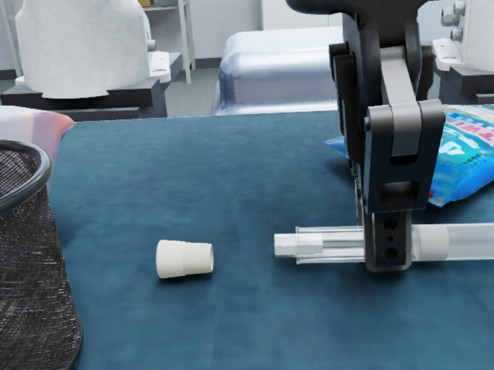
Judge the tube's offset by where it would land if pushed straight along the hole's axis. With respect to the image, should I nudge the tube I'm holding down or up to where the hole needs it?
down
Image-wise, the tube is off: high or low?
High
